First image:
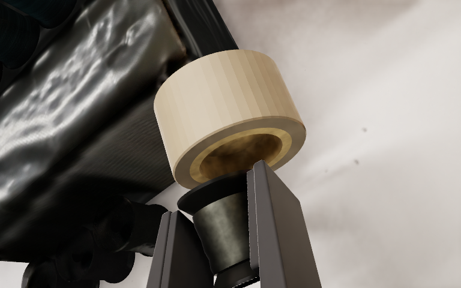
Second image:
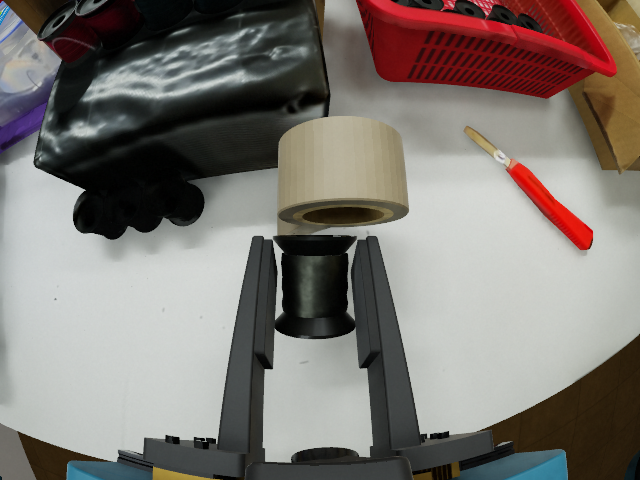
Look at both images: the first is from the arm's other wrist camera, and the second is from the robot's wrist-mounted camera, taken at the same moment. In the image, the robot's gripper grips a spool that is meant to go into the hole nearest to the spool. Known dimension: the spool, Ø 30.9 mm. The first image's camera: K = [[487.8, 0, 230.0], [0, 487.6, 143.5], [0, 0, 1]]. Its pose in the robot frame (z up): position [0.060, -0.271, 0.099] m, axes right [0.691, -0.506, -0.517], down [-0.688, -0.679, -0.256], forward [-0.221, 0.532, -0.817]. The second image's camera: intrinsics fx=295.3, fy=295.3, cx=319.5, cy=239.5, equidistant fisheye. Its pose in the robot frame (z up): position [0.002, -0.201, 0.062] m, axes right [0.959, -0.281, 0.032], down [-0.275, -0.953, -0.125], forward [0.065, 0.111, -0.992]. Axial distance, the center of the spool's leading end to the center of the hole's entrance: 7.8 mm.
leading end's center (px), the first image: (217, 189)
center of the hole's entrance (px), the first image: (241, 158)
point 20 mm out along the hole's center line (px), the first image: (259, 207)
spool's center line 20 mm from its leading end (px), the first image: (239, 241)
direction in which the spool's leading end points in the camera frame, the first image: [-0.37, -0.87, 0.31]
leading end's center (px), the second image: (314, 235)
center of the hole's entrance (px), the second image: (343, 216)
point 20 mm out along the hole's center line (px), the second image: (344, 268)
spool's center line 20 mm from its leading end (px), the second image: (314, 289)
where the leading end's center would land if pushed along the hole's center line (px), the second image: (314, 214)
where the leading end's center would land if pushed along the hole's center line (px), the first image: (211, 170)
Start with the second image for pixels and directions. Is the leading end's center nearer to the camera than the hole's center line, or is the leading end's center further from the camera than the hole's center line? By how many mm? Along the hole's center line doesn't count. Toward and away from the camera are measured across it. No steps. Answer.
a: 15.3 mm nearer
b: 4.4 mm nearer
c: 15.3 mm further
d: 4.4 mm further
b
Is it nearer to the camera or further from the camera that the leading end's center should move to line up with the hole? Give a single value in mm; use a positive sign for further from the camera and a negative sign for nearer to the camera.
4.4
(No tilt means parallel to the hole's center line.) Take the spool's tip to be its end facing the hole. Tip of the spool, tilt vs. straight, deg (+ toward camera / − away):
9°
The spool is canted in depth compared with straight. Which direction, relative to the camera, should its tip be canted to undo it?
Away from the camera
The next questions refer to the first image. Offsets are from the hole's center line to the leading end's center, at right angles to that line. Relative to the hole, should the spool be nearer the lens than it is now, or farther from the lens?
Nearer
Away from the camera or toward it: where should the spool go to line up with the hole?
Toward it
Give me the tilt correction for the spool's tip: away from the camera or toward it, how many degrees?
Away from the camera, 9°
